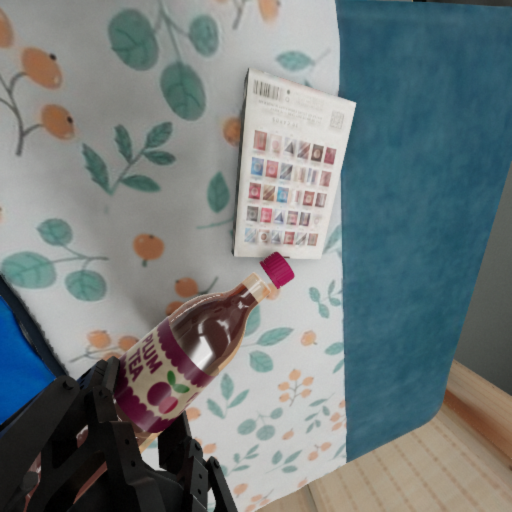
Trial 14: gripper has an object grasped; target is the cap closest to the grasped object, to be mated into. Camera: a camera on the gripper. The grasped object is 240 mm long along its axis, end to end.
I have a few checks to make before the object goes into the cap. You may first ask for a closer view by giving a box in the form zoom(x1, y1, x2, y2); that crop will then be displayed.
zoom(180, 250, 290, 360)
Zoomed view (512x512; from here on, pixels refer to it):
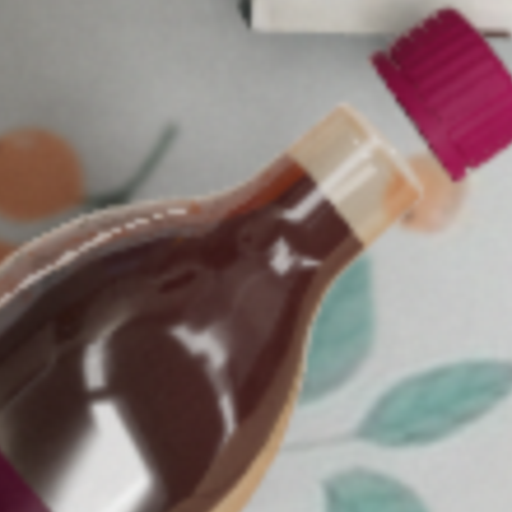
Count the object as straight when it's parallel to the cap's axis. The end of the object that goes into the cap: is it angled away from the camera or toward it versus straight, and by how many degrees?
Away from the camera, 13°
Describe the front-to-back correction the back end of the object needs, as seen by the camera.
Leaning away from the camera
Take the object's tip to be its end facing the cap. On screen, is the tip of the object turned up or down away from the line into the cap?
up
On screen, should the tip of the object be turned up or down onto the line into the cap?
down
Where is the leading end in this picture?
(381, 149)
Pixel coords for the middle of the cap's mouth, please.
(411, 119)
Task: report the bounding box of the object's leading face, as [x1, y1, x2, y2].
[339, 102, 425, 195]
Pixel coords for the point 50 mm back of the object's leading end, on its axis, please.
(191, 324)
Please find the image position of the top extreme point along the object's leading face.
(339, 103)
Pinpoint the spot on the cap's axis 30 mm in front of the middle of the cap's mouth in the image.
(289, 206)
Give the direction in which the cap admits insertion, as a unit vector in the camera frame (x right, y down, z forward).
[0.82, -0.58, 0.02]
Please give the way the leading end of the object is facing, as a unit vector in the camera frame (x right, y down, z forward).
[0.73, -0.63, 0.25]
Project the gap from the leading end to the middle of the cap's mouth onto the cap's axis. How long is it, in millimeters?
8.6 mm
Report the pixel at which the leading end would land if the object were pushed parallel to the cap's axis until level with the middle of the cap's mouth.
(415, 125)
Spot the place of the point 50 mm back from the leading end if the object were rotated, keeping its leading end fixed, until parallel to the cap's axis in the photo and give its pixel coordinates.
(181, 291)
